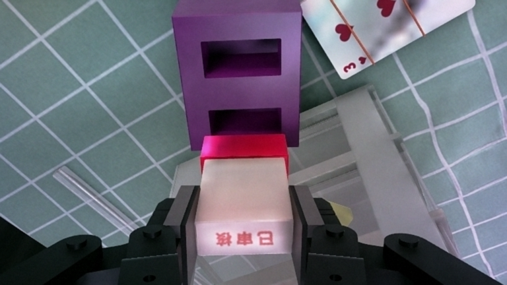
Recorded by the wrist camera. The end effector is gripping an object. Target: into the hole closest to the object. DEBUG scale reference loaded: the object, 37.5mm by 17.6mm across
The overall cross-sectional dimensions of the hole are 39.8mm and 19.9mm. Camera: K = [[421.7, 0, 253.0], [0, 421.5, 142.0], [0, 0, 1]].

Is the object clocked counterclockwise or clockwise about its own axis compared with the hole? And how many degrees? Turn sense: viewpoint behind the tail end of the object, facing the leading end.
1° clockwise

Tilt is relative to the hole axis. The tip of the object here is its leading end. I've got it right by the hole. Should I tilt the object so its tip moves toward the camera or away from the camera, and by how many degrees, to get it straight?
Tip toward the camera, 7°

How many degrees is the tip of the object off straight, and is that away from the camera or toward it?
7°, away from the camera

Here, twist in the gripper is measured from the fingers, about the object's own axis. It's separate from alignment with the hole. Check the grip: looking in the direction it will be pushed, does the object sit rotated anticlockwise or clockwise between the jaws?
It sits rotated anticlockwise between the jaws.

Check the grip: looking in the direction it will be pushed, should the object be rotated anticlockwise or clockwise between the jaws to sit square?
It should be rotated clockwise between the jaws.

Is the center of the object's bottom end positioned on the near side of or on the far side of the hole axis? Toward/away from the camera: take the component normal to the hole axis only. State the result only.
Near side

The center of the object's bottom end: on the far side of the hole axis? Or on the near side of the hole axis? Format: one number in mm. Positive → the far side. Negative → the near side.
-7
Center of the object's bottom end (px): [245, 151]
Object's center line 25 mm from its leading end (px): [244, 178]
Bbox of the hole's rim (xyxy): [208, 107, 281, 140]
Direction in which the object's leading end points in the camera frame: [-0.01, -0.45, 0.89]
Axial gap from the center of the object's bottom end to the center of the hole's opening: 36 mm
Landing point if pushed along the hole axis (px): [245, 113]
